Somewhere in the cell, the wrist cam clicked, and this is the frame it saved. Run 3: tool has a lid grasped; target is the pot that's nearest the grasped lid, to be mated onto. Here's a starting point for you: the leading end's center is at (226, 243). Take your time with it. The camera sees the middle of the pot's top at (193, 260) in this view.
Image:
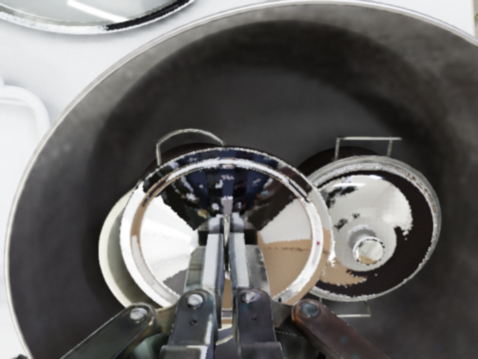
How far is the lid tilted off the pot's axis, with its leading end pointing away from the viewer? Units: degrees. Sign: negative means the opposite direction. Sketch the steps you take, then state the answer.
If it were straight, the lid would be seen about 31° from end-on
It's seen about 35° from end-on
Its tail end leans 35 - 31 = 4° away from the viewer, so its leading end points toward the viewer
Answer: -4
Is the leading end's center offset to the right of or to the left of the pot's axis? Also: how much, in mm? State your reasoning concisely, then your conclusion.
Leading end at (226, 243), pot at (193, 260)
Gap along the axis ≈ 11.4 mm
Pushed straight on, it lands at (227, 231)
Its miss has a component of 30.8 px to the right
Scale that way ≈ 1.95 px/mm
Offset = 30.8 / 1.95 = 15.8 mm
Answer: Right, 15.8 mm
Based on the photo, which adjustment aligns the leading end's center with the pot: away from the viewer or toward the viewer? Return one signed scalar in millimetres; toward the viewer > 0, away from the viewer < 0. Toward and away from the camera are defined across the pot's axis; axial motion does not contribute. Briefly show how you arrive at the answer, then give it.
Leading end at (226, 243), pot at (193, 260)
Gap along the axis ≈ 11.4 mm
Pushed straight on, it lands at (227, 231)
Its miss has a component of 31.2 px toward the viewer
Scale that way ≈ 1.68 px/mm
Offset = 31.2 / 1.68 = 18.6 mm
Answer: -18.6
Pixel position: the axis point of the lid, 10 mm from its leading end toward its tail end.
(226, 256)
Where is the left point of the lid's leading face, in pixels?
(120, 235)
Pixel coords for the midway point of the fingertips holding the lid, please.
(226, 249)
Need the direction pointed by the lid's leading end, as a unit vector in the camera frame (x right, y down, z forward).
[-0.02, -0.44, 0.90]
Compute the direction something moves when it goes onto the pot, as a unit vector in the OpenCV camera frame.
[-0.02, -0.37, 0.93]
